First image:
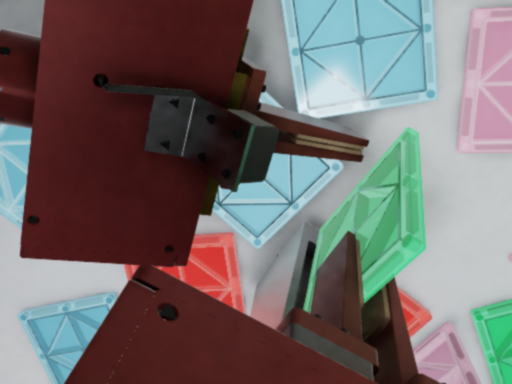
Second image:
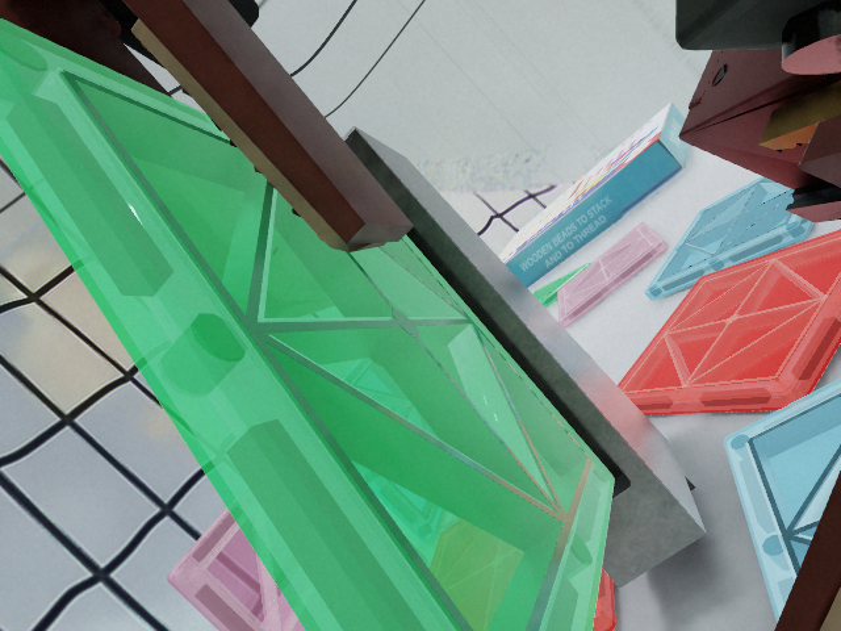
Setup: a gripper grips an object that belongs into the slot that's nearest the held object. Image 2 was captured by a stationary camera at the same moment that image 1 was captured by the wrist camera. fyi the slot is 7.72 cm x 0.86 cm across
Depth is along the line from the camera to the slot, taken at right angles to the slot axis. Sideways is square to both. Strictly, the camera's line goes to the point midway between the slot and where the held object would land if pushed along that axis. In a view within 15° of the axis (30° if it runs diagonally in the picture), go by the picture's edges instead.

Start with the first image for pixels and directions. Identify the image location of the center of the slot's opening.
(305, 292)

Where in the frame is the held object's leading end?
(314, 283)

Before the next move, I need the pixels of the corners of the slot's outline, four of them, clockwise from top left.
(308, 240), (321, 247), (301, 360), (284, 350)

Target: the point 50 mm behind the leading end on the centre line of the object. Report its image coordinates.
(377, 217)

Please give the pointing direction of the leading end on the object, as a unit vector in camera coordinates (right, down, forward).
[-0.43, 0.65, 0.62]

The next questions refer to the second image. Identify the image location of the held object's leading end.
(469, 331)

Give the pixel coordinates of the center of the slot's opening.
(492, 349)

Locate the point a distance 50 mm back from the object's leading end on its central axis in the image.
(342, 342)

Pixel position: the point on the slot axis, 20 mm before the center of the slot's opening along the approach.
(470, 361)

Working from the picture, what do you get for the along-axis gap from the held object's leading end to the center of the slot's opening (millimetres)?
11.9 mm

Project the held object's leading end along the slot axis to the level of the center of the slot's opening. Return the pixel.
(483, 326)

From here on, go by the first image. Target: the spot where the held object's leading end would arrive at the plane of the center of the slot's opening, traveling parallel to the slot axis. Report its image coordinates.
(301, 297)

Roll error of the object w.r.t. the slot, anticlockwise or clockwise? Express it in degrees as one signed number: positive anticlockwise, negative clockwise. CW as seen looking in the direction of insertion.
1.3

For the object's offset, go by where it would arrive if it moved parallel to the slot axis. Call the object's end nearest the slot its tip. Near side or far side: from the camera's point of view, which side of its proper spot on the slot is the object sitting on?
Near side

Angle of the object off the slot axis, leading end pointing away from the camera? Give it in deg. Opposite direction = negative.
4.0

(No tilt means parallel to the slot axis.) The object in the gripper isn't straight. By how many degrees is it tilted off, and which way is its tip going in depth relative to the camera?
4.0°, tip away from the camera

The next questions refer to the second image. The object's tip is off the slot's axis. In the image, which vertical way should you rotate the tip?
Up

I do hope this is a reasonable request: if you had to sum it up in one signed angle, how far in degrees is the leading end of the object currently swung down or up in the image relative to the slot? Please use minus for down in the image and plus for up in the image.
-3.3°
